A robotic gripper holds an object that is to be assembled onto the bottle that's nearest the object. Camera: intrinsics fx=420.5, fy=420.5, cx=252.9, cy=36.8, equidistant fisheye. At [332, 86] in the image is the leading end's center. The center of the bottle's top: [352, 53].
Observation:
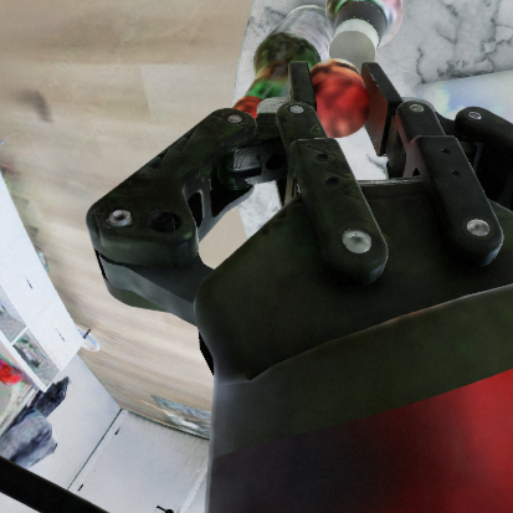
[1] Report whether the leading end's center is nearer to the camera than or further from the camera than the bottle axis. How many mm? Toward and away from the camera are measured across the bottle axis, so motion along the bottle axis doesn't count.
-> Further, 8.5 mm
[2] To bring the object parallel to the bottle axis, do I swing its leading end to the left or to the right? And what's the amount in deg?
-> Right, 17°
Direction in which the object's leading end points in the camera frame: [0.02, -0.31, 0.95]
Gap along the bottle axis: 21.9 mm
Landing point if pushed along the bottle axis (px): [339, 67]
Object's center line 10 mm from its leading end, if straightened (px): [328, 97]
